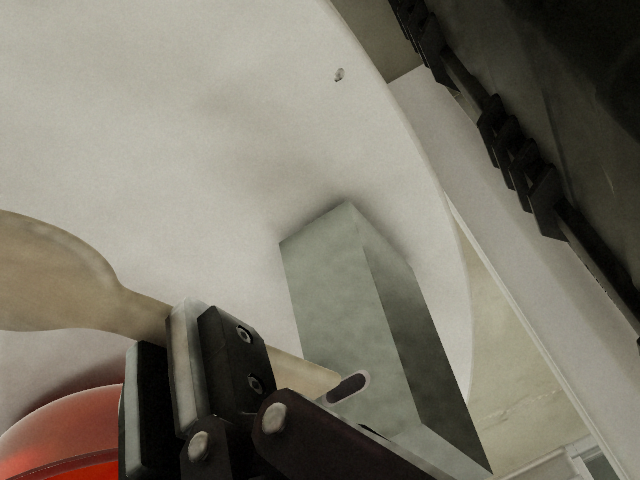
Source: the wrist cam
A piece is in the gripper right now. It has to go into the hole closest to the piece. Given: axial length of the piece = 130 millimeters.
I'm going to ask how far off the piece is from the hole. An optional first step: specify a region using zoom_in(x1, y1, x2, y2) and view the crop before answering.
zoom_in(250, 320, 410, 480)
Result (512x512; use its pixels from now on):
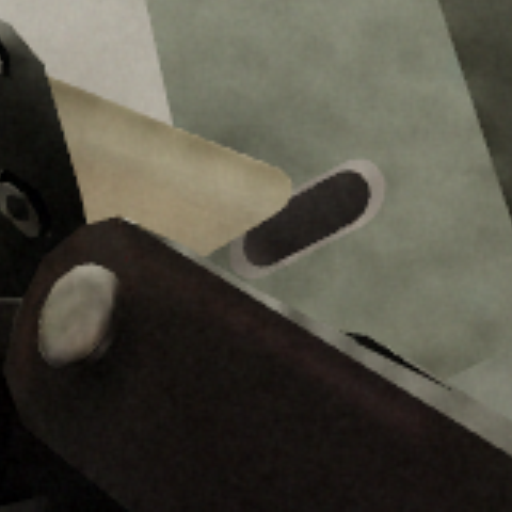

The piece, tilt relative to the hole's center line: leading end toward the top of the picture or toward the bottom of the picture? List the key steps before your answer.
Leading end at (239, 217)
20 mm back along its center line: (107, 169)
If it were straight, that would be at (121, 138)
The difference has a component of 33.1 px toward the bottom of the picture
At about 11.38 px/mm, that's 33.1 / 11.38 = 2.9 mm
Its back end leans asin(2.9 / 20) = 8° that way, so its leading end points toward the top of the picture
So: Up
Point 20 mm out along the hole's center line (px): (195, 143)
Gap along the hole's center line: 9.6 mm
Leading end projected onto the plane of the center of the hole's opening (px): (291, 251)
